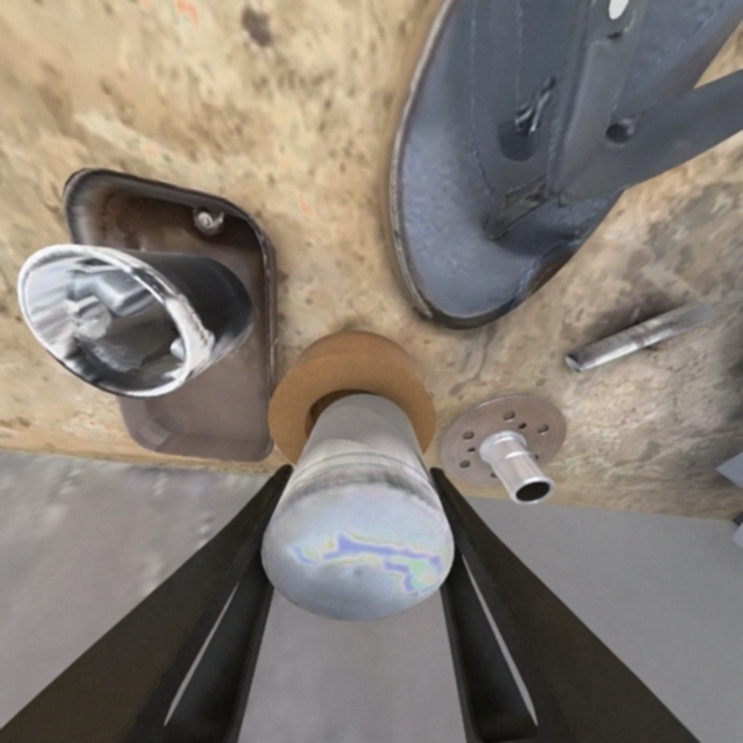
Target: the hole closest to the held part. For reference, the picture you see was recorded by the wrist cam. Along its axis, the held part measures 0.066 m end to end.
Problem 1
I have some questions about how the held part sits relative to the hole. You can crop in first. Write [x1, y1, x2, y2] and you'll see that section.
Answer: [150, 280, 530, 660]
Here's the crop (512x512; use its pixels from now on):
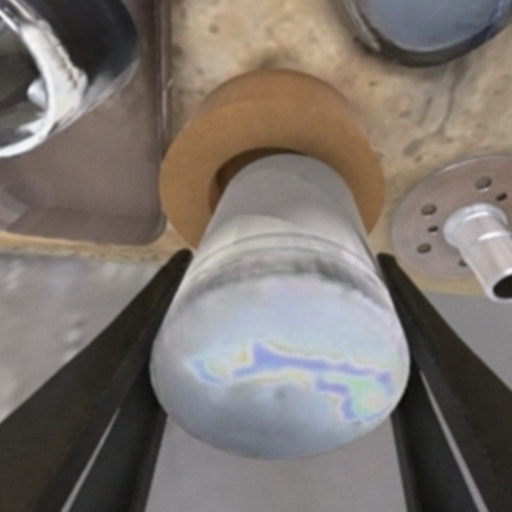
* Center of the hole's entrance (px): (273, 203)
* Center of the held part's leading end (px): (287, 218)
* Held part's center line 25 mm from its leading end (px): (287, 262)
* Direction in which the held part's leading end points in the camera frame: [-0.02, -0.30, 0.95]
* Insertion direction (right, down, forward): [-0.01, -0.46, 0.89]
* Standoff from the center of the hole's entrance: 0.0096 m
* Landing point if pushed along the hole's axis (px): (288, 202)
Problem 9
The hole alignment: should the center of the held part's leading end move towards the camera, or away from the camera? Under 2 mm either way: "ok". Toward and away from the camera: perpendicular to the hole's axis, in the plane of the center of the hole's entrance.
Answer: ok
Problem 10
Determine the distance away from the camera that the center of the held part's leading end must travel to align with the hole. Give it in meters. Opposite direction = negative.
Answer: 0.0010
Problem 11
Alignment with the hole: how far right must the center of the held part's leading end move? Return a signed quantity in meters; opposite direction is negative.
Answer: -0.0067
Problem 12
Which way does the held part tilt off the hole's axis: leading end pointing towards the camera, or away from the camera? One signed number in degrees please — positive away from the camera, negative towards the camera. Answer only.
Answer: 10
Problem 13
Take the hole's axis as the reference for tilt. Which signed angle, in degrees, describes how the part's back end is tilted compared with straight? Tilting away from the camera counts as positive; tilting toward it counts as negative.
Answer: -10°
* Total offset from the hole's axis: 0.0068 m
